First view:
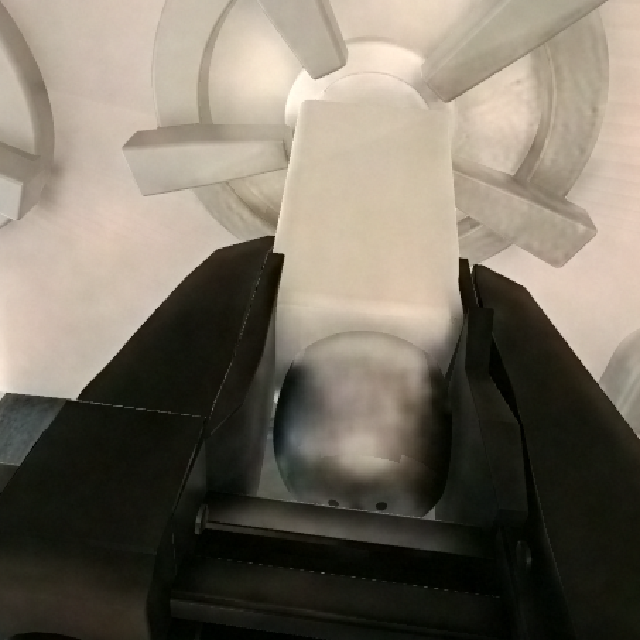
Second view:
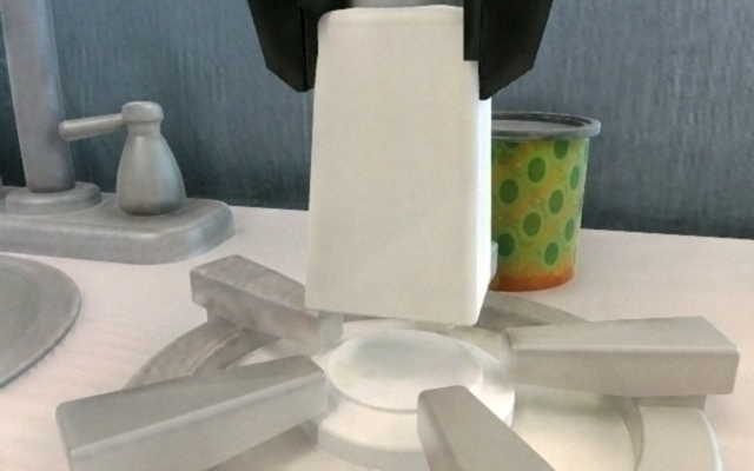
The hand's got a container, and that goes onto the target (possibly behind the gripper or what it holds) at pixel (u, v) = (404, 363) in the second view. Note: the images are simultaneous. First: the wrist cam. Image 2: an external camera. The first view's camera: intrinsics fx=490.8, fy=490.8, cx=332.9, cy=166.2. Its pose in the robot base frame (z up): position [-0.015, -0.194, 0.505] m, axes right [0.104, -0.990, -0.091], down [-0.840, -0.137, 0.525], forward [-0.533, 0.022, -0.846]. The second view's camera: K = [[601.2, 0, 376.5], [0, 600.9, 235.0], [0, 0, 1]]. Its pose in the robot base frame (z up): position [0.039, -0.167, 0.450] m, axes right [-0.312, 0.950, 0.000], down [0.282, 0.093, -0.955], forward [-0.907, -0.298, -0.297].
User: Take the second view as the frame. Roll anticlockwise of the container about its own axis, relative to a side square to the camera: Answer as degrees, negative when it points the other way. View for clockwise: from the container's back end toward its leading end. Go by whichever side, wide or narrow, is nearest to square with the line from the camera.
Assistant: -12

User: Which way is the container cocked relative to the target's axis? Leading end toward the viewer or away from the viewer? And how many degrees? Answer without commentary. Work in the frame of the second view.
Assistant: toward, 4°

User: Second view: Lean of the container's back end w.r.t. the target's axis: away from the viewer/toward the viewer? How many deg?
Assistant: away, 4°

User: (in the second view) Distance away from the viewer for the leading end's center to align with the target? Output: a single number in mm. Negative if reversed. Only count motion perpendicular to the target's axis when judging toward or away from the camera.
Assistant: 0.6

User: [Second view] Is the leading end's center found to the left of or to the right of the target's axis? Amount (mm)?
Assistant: left, 0.1 mm

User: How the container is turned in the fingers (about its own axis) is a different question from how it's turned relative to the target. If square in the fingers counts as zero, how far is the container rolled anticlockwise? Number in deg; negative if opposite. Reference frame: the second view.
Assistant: 1
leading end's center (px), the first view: [367, 164]
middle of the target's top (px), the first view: [369, 133]
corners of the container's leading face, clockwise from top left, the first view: [299, 97], [449, 110], [425, 222], [298, 210]
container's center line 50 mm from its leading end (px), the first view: [358, 333]
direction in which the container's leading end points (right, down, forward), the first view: [0.09, -0.58, 0.81]
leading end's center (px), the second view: [404, 291]
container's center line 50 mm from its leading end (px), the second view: [409, 54]
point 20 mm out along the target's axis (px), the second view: [405, 282]
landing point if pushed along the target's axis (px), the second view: [403, 364]
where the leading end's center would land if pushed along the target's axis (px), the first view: [369, 131]

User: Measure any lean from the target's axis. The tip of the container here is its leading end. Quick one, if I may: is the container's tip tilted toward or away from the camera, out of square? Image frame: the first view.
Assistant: Toward

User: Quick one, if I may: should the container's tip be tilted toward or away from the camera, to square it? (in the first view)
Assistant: Away
